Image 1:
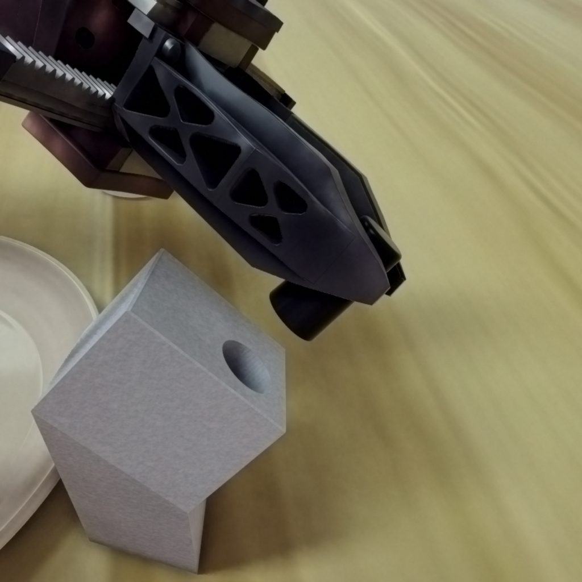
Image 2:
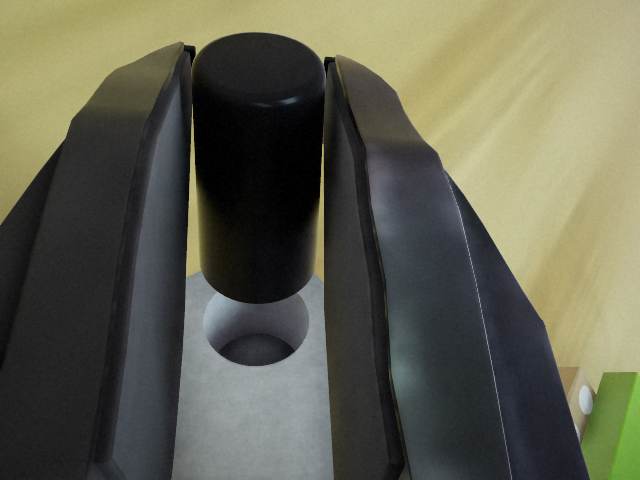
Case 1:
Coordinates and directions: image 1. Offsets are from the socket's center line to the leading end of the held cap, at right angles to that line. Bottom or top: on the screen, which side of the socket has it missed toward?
top
